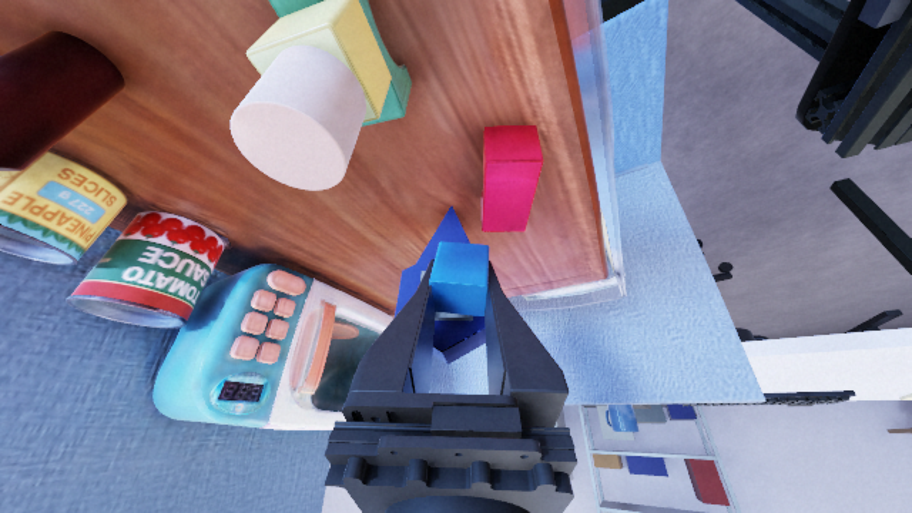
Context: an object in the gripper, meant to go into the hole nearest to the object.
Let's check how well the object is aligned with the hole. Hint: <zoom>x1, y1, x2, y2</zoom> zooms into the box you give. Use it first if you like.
<zoom>370, 220, 530, 380</zoom>
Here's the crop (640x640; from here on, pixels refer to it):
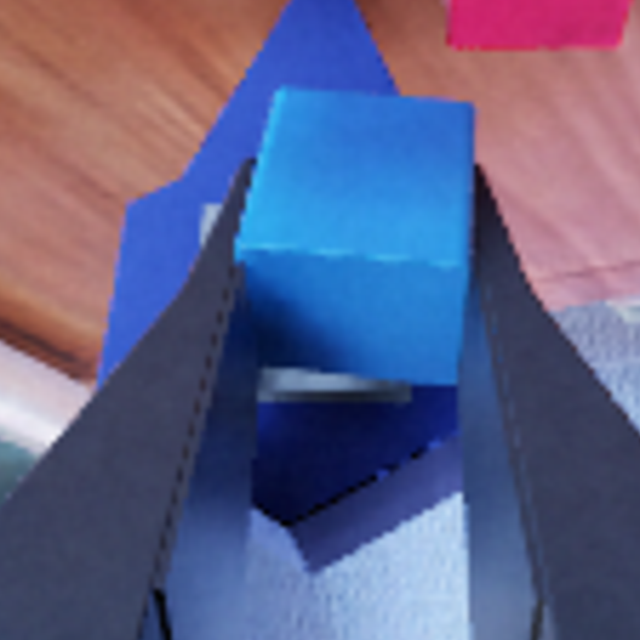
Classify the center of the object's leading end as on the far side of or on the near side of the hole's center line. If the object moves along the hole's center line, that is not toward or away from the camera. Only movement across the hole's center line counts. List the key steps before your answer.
Leading end at (365, 295), hole at (301, 298)
Gap along the axis ≈ 9.1 mm
Pushed straight in, it lands at (369, 319)
Its miss has a component of 35.5 px to the near side
Scale that way ≈ 5.72 px/mm
Offset = 35.5 / 5.72 = 6.2 mm
=> near side
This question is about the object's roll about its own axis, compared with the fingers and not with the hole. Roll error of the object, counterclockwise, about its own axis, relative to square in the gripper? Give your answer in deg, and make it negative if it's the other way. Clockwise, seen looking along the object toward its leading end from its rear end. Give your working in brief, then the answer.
Across its leading end, its midline runs from (269, 286) to (463, 304)
Square in the fingers, that would run from (268, 294) to (463, 296)
So it's rolled about 6° clockwise
=> -6
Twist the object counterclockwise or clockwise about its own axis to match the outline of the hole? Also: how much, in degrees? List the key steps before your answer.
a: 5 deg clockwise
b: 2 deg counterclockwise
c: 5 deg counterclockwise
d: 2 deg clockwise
Across its leading end, its midline runs from (269, 286) to (463, 304)
Matched to the hole, that would run from (268, 292) to (463, 298)
So it's rolled about 5° clockwise
=> c
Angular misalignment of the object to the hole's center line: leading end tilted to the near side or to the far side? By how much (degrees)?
near side, 9 deg
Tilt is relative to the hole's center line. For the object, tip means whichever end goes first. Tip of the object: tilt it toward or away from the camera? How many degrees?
Away, 9°
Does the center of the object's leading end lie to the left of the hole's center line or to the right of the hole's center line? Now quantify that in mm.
right, 9.8 mm
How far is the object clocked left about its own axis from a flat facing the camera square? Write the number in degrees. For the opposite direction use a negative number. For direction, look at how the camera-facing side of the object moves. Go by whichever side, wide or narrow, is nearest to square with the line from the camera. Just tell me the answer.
7
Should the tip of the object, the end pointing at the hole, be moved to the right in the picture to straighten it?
Yes
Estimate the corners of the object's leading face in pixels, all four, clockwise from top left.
(285, 213), (469, 229), (457, 388), (252, 367)
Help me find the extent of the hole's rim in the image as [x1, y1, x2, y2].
[195, 214, 400, 390]
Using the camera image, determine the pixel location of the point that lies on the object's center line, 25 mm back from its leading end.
(364, 188)
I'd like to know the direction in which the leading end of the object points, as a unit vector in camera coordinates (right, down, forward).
[0.02, 0.68, 0.73]
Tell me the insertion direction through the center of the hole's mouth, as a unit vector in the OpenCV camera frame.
[0.08, 0.53, 0.84]
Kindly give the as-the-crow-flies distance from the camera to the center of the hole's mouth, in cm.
18.4 cm
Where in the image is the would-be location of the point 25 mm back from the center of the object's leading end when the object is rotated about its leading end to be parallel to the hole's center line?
(353, 215)
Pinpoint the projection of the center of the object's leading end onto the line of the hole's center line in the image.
(294, 273)
